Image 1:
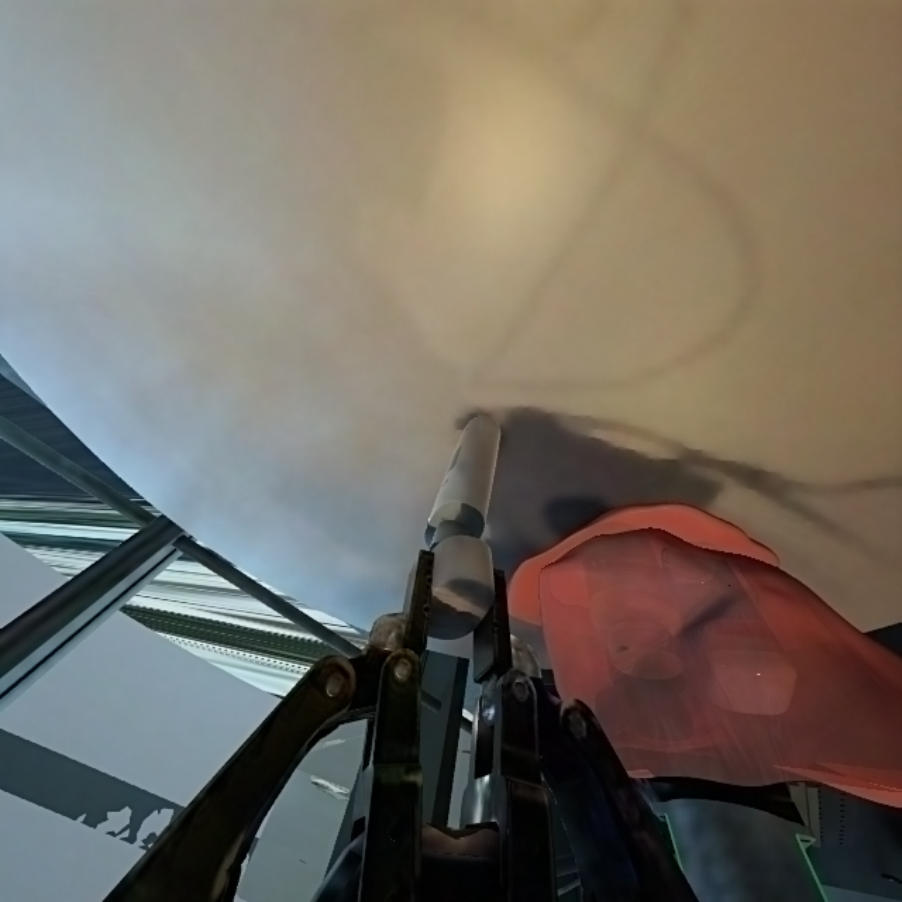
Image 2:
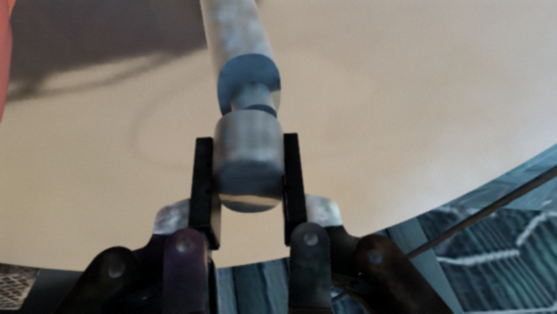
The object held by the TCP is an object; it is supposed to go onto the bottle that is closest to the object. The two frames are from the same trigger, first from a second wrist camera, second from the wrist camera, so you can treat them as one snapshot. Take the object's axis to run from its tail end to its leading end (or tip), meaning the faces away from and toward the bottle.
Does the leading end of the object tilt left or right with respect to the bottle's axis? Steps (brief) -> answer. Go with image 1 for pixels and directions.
Leading end at (454, 568)
20 mm back along its center line: (453, 611)
If it were straight, that would be at (443, 611)
The difference has a component of 9.6 px right
At about 2.5 px/mm, that's 9.6 / 2.5 = 3.8 mm
Its tail end leans asin(3.8 / 20) = 11° that way, so its leading end points left
Final answer: Left
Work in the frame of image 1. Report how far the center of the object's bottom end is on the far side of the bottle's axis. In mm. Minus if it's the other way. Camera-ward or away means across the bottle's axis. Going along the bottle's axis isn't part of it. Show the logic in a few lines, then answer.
Image 1: leading end at (454, 568), bottle at (447, 553)
Image 2: leading end at (249, 145), bottle at (256, 120)
Let g be the gap along the axis, d the offset away from image 1's camera, and s the offset to the right in image 1
s ≈ 5.2 mm
In image 1 it looks 5.2 mm out along the axis: 0.81 g + 0.59 d - 0.01 s = 5.2
In image 2 it looks 9.2 mm out along the axis: 0.73 g - 0.68 d + 0.03 s = 9.2
Solving: g = 9.1 mm, d = -3.6 mm
Final answer: -3.6
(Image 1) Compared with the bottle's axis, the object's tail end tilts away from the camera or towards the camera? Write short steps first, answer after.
Leading end at (454, 568)
20 mm back along its center line: (453, 611)
If it were straight, that would be at (443, 611)
The difference has a component of 1.5 px towards the camera
At about 1.28 px/mm, that's 1.5 / 1.28 = 1.2 mm
Its tail end leans asin(1.2 / 20) = 3° that way, so its leading end points away from the camera
Final answer: Towards
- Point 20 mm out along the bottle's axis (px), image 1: (436, 591)
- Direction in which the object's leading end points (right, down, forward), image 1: [0.03, -0.53, 0.85]
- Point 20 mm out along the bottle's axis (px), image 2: (266, 157)
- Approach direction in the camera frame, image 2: [-0.23, -0.78, 0.59]
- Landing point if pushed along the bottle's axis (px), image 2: (246, 129)
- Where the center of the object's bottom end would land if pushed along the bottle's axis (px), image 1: (458, 552)
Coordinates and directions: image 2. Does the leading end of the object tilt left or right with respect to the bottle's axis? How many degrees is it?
11° right
